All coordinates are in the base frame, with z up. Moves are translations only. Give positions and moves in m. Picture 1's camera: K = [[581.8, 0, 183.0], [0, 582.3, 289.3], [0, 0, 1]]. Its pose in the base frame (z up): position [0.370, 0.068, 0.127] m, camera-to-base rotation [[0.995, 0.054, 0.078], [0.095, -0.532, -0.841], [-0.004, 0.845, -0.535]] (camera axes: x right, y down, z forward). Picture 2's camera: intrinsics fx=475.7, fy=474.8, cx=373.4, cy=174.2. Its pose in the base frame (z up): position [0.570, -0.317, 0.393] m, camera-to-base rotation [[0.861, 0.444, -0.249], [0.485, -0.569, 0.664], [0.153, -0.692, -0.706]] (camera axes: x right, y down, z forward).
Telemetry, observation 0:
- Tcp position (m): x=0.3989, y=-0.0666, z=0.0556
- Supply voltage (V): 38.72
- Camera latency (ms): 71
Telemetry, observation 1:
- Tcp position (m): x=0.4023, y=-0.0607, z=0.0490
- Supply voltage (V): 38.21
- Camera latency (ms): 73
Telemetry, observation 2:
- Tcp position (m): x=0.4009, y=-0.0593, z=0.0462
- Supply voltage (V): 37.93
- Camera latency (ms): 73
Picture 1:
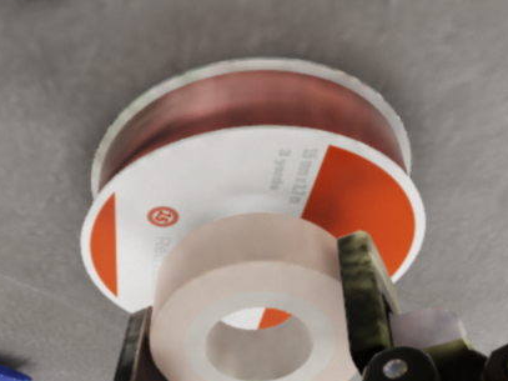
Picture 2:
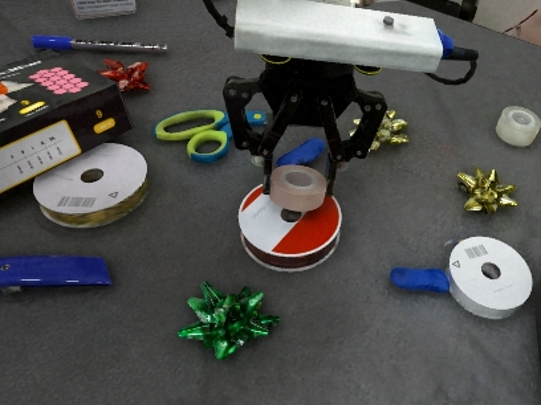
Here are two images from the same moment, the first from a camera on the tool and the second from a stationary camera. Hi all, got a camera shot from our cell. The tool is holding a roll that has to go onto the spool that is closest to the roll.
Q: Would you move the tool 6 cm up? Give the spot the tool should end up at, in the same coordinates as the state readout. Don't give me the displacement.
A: x=0.4009, y=-0.0593, z=0.1062
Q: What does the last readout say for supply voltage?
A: 37.93 V
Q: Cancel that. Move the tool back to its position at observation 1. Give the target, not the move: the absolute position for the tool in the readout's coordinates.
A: x=0.4023, y=-0.0607, z=0.0490
